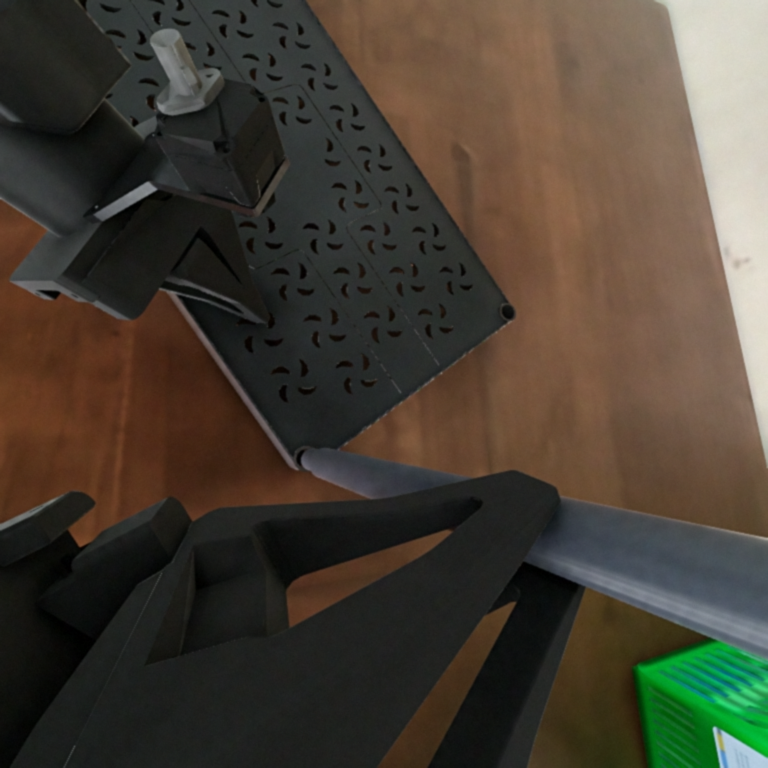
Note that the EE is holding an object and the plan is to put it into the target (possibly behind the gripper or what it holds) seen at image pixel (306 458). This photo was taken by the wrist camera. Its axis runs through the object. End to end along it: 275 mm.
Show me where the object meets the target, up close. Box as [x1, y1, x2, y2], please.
[260, 400, 360, 500]
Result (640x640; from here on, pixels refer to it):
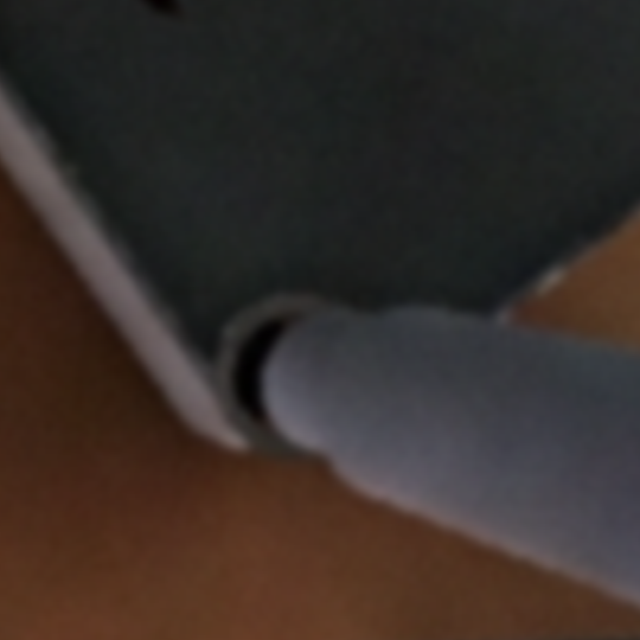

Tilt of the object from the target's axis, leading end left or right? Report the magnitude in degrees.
left, 14°

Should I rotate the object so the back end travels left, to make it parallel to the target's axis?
yes

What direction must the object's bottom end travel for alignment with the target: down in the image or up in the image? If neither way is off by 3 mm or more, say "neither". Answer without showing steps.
neither

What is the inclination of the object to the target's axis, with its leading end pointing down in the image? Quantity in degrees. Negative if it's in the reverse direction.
-5

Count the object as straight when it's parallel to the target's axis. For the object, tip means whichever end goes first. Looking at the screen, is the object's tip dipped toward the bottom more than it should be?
No
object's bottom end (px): (331, 379)
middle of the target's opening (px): (297, 375)
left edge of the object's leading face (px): (263, 381)
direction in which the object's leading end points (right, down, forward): [-0.53, 0.07, 0.85]
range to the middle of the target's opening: 24.4 cm
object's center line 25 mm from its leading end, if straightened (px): (366, 384)
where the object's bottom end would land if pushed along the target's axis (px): (298, 373)
